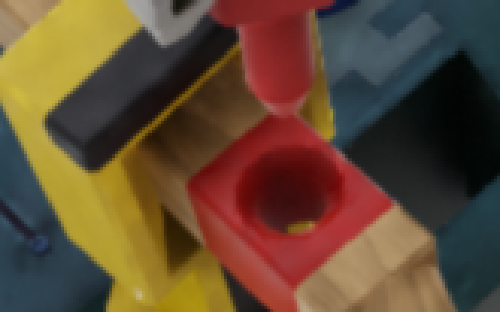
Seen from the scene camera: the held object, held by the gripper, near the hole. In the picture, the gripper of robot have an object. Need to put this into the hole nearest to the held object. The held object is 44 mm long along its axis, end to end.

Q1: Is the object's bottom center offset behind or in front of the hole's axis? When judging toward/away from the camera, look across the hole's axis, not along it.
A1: In front

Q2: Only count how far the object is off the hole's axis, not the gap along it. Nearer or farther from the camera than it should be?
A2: nearer

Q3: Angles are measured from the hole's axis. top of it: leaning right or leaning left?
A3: right
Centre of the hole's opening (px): (289, 192)
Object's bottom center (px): (285, 106)
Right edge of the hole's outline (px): (338, 180)
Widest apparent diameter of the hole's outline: 99 px
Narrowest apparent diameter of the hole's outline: 83 px
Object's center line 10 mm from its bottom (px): (276, 41)
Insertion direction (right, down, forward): [0.16, 0.37, 0.92]
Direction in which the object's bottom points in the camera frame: [0.12, 0.41, 0.90]
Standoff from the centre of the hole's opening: 19.9 mm
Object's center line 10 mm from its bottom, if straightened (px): (272, 46)
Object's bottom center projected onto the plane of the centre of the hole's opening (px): (307, 208)
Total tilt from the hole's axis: 4°
